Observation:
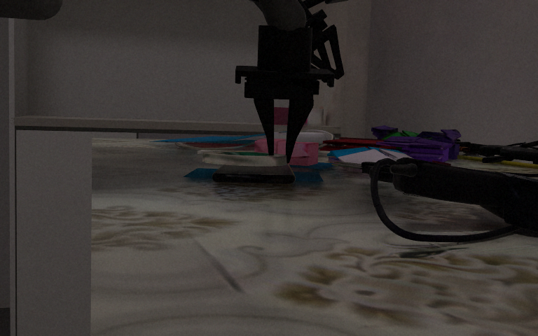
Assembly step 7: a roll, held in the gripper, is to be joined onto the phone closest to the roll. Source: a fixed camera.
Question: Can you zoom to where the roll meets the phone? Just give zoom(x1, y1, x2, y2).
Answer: zoom(160, 80, 350, 270)
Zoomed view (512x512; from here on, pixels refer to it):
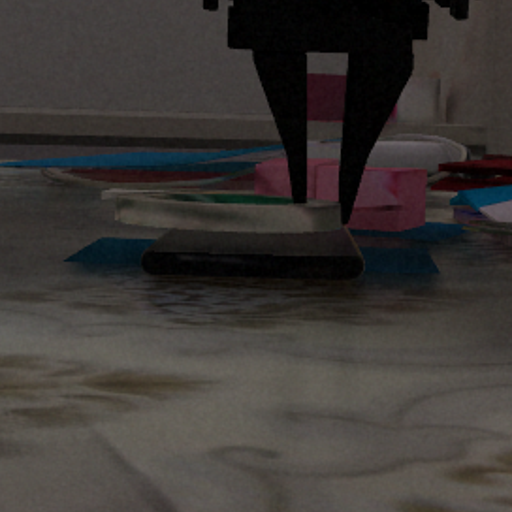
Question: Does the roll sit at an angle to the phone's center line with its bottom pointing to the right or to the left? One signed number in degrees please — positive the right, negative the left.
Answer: 0
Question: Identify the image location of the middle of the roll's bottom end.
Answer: (228, 222)
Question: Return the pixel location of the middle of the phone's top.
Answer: (257, 234)
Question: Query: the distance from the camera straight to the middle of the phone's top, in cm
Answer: 67.5 cm
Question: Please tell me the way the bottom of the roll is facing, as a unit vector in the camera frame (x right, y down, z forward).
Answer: [-0.04, 1.00, 0.08]
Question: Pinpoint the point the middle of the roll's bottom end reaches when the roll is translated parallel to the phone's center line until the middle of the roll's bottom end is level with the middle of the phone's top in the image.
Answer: (228, 237)
